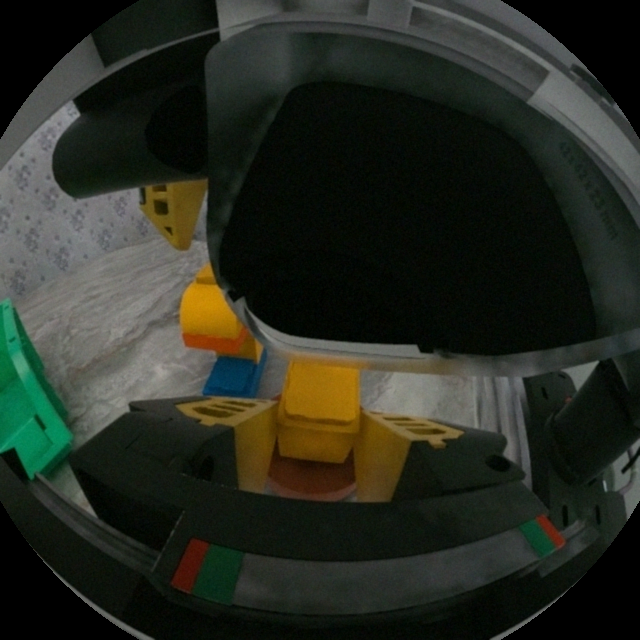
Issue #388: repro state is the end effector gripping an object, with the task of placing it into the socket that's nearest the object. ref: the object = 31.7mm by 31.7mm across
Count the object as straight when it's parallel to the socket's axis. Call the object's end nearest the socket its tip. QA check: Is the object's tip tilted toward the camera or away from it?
The tip is tilted 7° away from the camera.
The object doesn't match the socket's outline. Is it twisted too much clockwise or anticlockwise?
clockwise
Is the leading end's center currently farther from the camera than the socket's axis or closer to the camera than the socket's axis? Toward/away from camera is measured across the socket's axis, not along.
closer
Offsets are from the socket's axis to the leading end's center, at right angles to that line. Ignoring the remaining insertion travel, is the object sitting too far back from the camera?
No.
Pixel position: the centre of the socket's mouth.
(314,433)
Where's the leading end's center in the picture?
(314,432)
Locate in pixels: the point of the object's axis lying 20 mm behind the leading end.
(317,415)
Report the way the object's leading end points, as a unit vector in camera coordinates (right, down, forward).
[-0.08, 0.76, 0.65]
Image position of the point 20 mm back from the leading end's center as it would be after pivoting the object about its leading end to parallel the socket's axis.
(317,411)
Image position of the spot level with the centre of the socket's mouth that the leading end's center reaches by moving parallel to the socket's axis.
(314,436)
